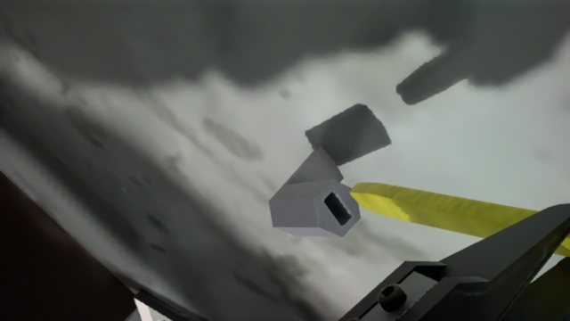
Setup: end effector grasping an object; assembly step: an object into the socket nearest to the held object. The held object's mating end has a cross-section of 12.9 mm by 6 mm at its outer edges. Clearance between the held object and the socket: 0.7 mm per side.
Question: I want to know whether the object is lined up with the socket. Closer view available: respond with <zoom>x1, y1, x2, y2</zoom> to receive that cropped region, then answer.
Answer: <zoom>260, 90, 460, 290</zoom>
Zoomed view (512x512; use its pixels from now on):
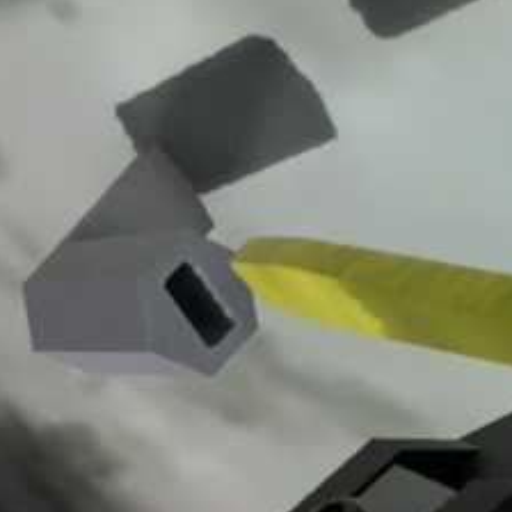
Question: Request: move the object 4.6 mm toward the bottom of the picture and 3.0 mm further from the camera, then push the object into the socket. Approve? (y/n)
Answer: No. Tilt the object's rear end 7 deg toward the top of the picture and 10 deg further from the camera, pivoting on its leading end. Twist it 7 deg clockwise, as seen from its rear end. Then make that move, and guide it straight in.
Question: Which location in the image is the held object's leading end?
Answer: [258, 270]
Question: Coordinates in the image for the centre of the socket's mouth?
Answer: [200, 303]
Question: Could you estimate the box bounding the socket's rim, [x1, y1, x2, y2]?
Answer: [161, 255, 238, 351]
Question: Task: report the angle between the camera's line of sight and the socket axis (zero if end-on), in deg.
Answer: 33 deg
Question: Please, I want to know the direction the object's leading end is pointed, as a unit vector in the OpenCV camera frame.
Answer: [-0.30, -0.03, 0.95]
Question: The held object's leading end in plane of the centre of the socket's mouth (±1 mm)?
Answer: No
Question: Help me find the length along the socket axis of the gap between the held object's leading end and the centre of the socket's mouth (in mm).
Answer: 21.0 mm
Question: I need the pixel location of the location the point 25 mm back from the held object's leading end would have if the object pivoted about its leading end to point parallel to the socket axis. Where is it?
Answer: [364, 262]
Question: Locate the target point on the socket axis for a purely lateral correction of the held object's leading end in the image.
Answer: [276, 300]
